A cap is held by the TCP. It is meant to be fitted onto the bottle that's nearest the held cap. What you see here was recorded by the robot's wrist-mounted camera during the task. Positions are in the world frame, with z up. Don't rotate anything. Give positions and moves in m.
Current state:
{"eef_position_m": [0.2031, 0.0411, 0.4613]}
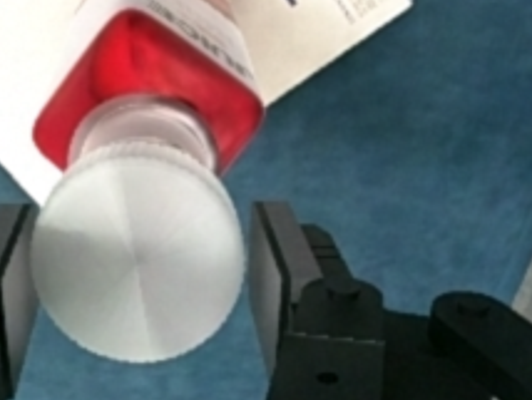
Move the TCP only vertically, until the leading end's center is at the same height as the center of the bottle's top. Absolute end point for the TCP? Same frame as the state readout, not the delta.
[0.2031, 0.0411, 0.4292]
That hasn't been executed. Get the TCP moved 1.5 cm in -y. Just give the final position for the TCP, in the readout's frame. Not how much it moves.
[0.2031, 0.0261, 0.4613]
